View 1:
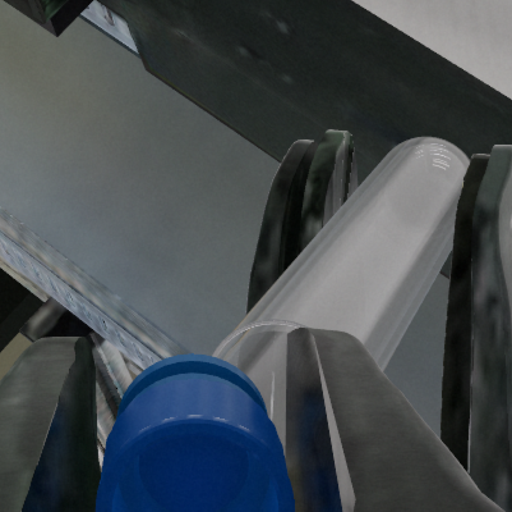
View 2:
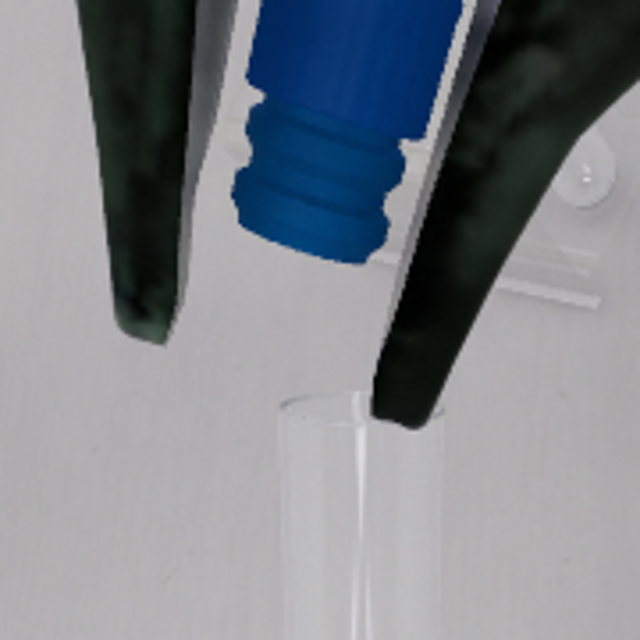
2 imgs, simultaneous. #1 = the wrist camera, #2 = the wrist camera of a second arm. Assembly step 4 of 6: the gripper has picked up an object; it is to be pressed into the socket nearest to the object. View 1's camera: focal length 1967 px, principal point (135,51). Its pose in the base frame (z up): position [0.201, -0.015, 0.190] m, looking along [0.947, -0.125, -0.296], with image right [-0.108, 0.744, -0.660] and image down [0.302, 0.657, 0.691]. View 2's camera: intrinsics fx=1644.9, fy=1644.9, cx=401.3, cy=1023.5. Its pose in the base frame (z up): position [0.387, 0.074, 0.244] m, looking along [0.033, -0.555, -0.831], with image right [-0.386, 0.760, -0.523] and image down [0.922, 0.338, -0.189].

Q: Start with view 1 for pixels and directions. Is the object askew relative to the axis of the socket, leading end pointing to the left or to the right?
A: left
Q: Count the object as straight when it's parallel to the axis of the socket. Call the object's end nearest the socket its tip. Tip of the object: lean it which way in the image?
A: Right
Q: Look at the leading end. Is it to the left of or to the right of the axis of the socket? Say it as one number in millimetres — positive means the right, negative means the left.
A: -4
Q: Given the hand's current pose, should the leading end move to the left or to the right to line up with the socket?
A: right
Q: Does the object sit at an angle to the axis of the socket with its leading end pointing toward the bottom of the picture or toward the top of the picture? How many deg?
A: 1° up
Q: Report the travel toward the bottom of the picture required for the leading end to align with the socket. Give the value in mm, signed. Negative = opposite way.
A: 1
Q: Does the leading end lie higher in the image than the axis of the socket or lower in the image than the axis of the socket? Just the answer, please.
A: higher
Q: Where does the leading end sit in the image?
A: (192,419)
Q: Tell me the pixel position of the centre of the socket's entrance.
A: (279,395)
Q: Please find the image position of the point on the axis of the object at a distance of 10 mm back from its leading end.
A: (193,473)
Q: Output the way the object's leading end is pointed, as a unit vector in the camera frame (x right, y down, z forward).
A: [0.02, -0.18, 0.98]
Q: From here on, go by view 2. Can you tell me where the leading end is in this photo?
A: (302,242)
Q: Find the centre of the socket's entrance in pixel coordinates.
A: (360,406)
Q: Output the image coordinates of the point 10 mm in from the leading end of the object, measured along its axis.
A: (341,83)
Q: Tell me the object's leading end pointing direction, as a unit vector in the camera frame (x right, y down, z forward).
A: [-0.29, 0.81, 0.51]
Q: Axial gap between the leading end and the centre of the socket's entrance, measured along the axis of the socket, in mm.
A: 11 mm
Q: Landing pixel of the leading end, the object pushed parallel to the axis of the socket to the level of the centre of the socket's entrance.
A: (306,402)
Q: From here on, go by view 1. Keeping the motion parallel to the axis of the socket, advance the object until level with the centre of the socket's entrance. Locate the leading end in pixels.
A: (228,373)
